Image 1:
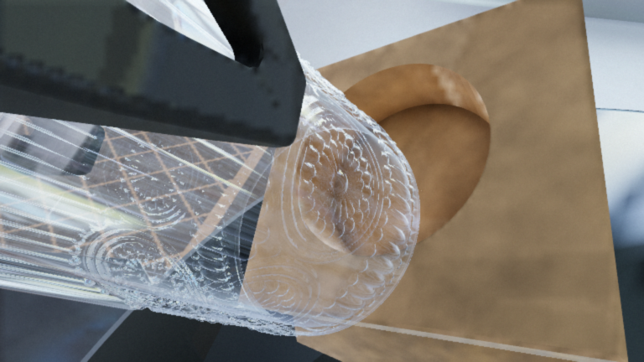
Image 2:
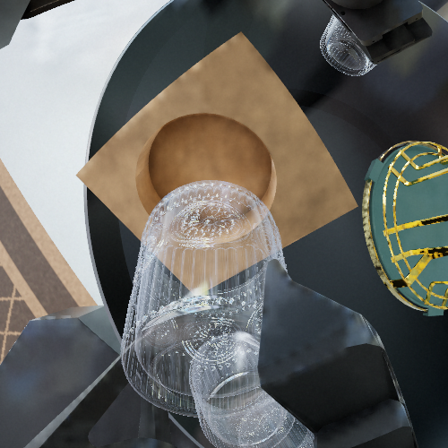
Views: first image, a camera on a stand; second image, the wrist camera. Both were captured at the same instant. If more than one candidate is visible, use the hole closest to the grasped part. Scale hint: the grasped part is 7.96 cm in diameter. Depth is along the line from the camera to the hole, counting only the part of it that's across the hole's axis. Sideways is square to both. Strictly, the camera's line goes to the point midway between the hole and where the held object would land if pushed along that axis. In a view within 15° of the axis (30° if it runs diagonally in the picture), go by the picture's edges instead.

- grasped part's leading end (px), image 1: [315, 219]
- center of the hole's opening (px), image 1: [377, 151]
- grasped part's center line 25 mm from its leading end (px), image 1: [272, 198]
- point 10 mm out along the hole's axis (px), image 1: [365, 139]
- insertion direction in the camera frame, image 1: [0.57, 0.40, 0.72]
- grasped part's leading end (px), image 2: [210, 242]
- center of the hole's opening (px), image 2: [204, 183]
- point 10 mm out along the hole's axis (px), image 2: [202, 189]
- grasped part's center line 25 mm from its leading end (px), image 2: [211, 266]
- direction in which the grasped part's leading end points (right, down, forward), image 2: [0.05, -0.65, 0.76]
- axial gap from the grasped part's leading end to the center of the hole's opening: 7.5 mm
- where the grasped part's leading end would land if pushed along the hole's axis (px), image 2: [212, 236]
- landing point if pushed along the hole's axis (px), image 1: [327, 226]
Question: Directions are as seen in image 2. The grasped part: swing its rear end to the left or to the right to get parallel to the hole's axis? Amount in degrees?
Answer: 5° left
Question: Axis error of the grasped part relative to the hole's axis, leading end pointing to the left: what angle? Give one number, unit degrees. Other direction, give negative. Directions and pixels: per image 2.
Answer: +5
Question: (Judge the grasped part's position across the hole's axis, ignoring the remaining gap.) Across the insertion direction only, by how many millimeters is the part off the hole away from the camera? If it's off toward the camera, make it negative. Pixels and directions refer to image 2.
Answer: +32.7 mm
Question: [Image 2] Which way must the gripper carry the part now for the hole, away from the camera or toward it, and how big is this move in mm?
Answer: Toward the camera, 32.7 mm.
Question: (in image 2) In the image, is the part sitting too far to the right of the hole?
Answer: Yes
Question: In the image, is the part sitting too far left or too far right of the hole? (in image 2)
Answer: Right
